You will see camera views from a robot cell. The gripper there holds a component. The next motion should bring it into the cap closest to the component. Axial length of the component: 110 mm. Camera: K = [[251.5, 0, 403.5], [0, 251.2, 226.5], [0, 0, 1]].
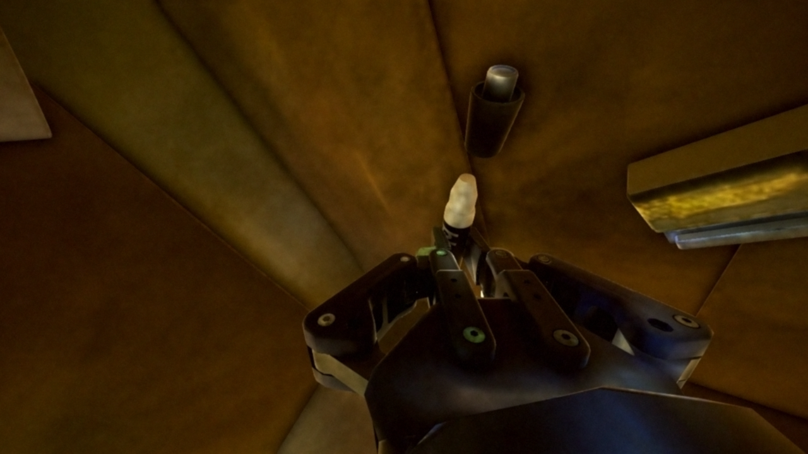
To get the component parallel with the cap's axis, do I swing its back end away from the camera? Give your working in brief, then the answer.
Leading end at (467, 178)
50 mm back along its center line: (453, 241)
If it were straight, that would be at (453, 234)
The difference has a component of 6.8 px towards the camera
At about 1.22 px/mm, that's 6.8 / 1.22 = 5.6 mm
Its back end leans asin(5.6 / 50) = 6° that way, so its leading end points away from the camera
So: Yes

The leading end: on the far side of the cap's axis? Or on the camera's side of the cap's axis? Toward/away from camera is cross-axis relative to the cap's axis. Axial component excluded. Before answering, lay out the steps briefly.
Leading end at (467, 178), cap at (482, 146)
Gap along the axis ≈ 21.4 mm
Pushed straight in, it lands at (476, 141)
Its miss has a component of 4.3 px away from the camera
Scale that way ≈ 1.34 px/mm
Offset = 4.3 / 1.34 = 3.2 mm
So: Far side

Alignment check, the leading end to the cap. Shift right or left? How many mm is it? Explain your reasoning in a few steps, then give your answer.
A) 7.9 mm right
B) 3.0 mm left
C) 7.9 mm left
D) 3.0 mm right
Leading end at (467, 178), cap at (482, 146)
Gap along the axis ≈ 21.4 mm
Pushed straight in, it lands at (476, 141)
Its miss has a component of 7.0 px left
Scale that way ≈ 2.33 px/mm
Offset = 7.0 / 2.33 = 3.0 mm
So: D

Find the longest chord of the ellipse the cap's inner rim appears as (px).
35 px

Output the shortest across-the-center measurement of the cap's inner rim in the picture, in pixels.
20 px

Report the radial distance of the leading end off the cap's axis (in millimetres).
4.4 mm
